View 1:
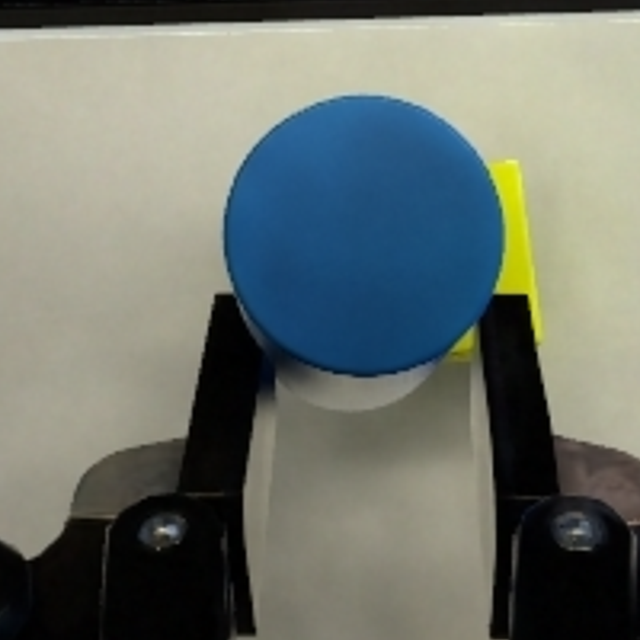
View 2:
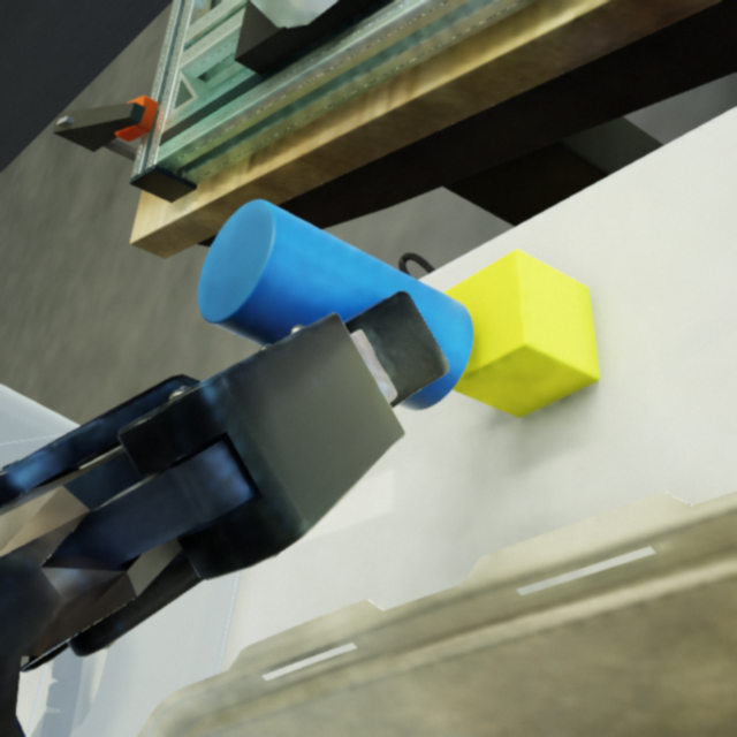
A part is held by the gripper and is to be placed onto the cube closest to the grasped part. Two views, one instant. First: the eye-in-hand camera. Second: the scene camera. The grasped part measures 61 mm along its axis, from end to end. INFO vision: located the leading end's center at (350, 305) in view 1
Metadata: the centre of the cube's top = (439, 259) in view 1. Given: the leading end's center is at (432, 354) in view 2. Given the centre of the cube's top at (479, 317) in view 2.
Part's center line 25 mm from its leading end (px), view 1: (357, 281)
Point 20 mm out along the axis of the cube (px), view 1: (453, 240)
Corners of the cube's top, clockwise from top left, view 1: (336, 175), (519, 158), (545, 345), (355, 365)
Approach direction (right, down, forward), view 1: [-0.04, 0.28, 0.96]
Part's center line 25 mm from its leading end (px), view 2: (356, 318)
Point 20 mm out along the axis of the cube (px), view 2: (420, 288)
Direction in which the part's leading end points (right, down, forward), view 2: [0.76, 0.34, 0.56]
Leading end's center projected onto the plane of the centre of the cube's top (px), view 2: (440, 358)
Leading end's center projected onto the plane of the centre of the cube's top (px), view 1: (349, 307)
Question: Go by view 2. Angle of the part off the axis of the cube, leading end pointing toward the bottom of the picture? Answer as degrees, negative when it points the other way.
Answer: 1
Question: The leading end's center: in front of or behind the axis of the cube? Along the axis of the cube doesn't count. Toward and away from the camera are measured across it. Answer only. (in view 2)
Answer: Behind
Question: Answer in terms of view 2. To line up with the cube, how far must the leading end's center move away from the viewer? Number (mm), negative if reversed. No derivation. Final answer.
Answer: -7.0
